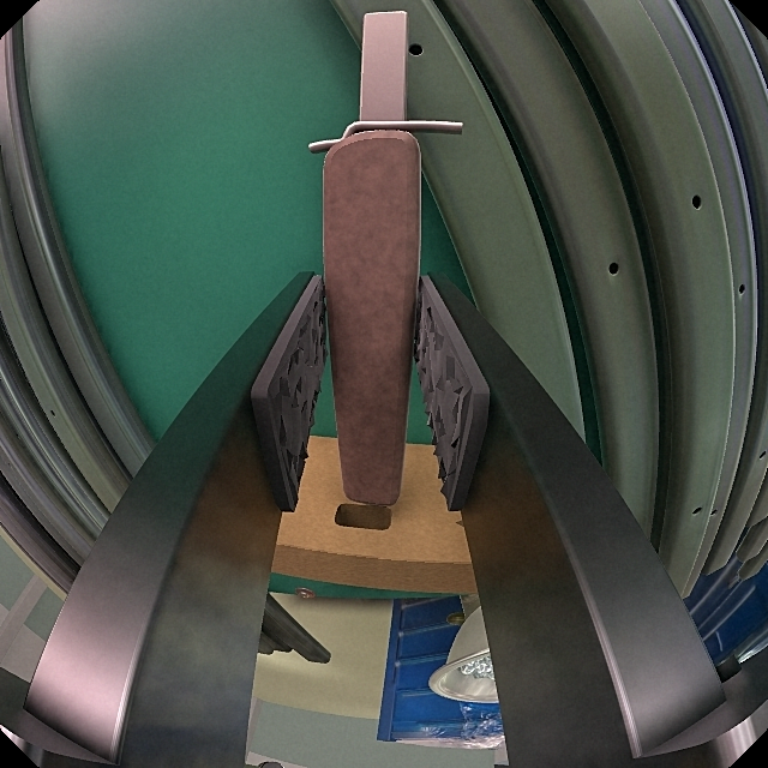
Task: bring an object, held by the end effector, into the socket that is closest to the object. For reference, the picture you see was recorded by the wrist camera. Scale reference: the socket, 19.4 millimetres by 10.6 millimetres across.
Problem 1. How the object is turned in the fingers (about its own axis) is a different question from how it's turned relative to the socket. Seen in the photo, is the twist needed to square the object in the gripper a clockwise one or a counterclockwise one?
It's a counterclockwise twist.
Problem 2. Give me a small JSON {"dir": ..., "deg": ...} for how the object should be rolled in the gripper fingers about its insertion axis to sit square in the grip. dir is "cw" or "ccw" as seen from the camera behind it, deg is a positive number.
{"dir": "ccw", "deg": 12}
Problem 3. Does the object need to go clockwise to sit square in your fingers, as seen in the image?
No
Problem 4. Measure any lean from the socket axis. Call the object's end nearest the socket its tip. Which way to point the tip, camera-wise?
Away from the camera.
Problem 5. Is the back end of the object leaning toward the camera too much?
No
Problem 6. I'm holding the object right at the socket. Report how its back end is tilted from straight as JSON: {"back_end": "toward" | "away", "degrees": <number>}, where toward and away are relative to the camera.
{"back_end": "away", "degrees": 2}
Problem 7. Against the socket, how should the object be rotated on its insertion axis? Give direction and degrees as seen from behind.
Anticlockwise 4°
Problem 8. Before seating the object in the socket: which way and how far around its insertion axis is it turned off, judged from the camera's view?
clockwise 4°
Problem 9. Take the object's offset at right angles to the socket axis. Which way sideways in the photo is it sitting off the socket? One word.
right
